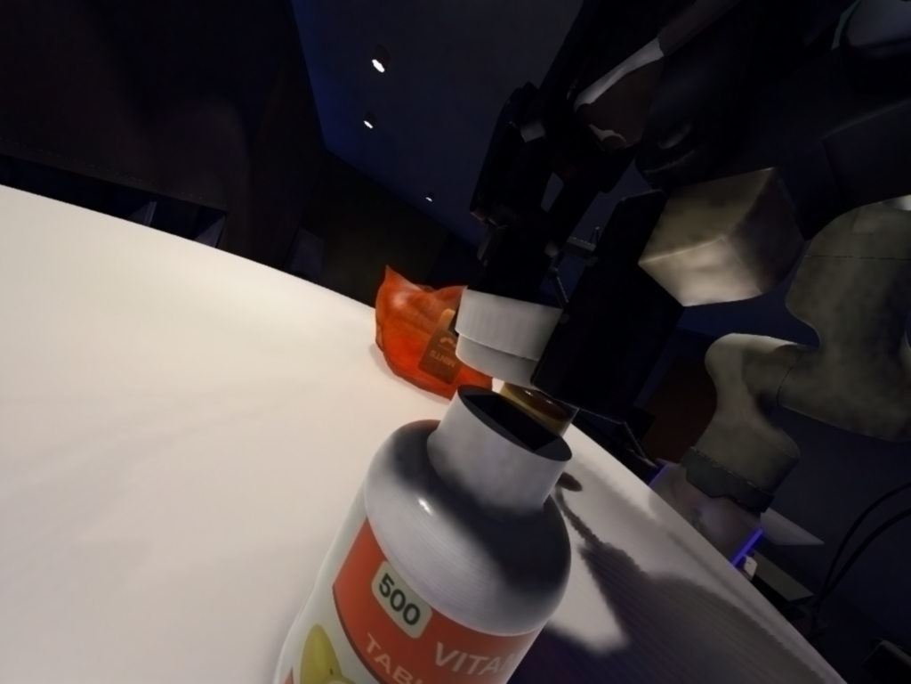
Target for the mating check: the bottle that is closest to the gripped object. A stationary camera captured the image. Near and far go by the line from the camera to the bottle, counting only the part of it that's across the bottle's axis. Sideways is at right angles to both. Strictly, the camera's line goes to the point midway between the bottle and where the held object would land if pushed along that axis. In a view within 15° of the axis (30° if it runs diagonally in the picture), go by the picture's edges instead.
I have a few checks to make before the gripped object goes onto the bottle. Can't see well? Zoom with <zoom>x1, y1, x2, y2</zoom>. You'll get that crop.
<zoom>320, 250, 620, 550</zoom>
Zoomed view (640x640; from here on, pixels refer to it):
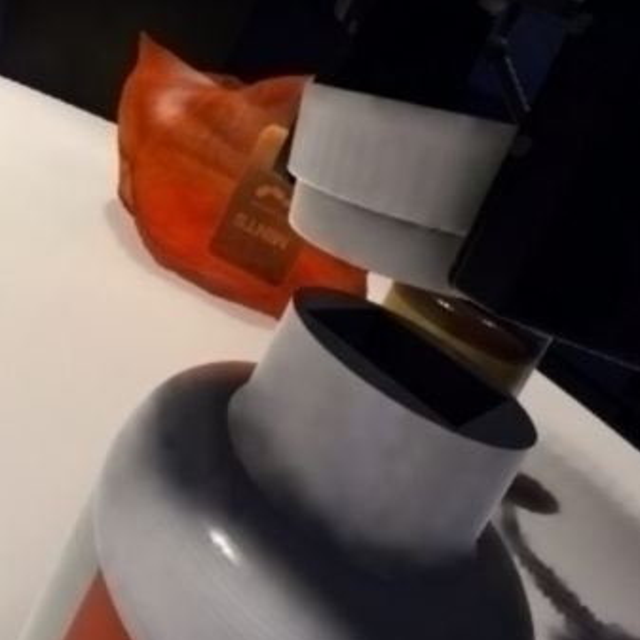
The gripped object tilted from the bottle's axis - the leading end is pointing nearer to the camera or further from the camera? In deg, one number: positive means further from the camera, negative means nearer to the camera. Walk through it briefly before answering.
If it were straight, the gripped object would be seen about 84° from end-on
It's seen about 77° from end-on
Its upper end leans 84 - 77 = 7° nearer to the camera, so its leading end points further from the camera
Final answer: 7
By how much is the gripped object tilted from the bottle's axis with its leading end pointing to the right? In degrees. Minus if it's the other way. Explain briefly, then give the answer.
Leading end at [427, 246]
10 mm back along its center line: [447, 170]
If it were straight, that would be at [465, 176]
The difference has a component of 18.1 px to the left
At about 8.25 px/mm, that's 18.1 / 8.25 = 2.2 mm
Its upper end leans asin(2.2 / 10) = 13° that way, so its leading end points to the right
Final answer: 13
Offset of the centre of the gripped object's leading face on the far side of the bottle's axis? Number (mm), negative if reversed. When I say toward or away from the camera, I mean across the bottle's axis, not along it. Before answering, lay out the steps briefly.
Leading end at [427, 246], bottle at [410, 355]
Gap along the axis ≈ 12.3 mm
Pushed straight on, it lands at [383, 328]
Its miss has a component of 9.4 px further from the camera
Scale that way ≈ 2.18 px/mm
Offset = 9.4 / 2.18 = 4.3 mm
Final answer: 4.3
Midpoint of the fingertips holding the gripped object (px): [404, 255]
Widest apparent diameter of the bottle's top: 284 px
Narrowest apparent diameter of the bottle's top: 77 px
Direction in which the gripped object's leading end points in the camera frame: [-0.20, 0.96, 0.20]
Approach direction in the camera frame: [-0.44, 0.89, 0.14]
